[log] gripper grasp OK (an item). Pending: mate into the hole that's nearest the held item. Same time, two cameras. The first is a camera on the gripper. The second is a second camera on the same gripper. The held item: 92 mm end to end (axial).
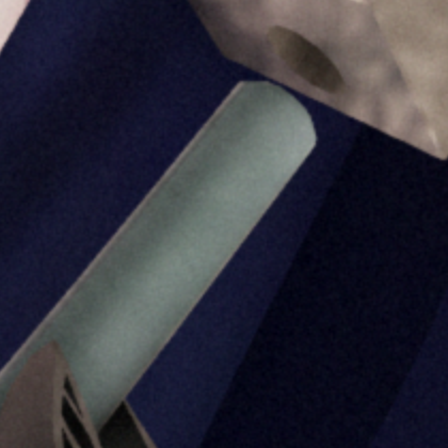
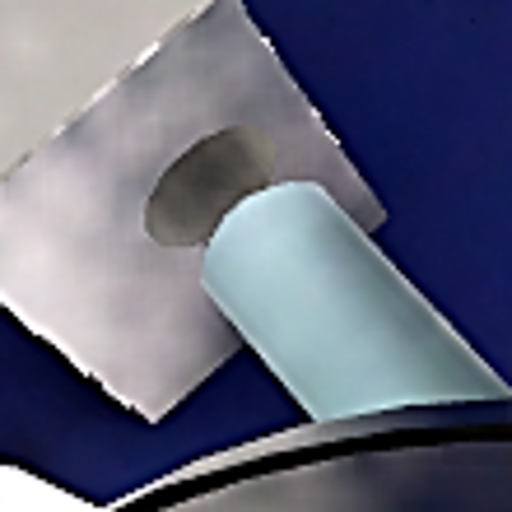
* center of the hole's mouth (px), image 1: (305, 60)
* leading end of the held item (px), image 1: (285, 103)
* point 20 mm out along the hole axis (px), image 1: (239, 139)
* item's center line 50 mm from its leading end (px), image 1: (106, 328)
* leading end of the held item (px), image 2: (254, 227)
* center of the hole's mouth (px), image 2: (211, 188)
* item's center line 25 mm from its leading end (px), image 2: (382, 376)
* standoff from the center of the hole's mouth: 9.3 mm
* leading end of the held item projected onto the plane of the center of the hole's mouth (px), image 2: (210, 175)
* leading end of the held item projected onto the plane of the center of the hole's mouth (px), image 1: (315, 66)

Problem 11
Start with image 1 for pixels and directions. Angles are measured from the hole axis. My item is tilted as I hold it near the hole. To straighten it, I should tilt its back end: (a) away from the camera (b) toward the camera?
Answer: a

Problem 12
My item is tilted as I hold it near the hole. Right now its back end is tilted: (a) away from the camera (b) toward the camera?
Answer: b

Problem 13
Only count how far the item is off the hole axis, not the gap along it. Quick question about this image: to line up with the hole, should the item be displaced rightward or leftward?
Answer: It should be displaced leftward.

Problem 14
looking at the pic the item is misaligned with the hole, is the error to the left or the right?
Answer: to the right

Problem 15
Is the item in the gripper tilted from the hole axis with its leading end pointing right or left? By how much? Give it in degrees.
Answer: left, 1°

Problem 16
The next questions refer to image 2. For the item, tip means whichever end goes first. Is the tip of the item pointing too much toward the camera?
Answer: No

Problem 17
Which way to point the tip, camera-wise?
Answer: Toward the camera.
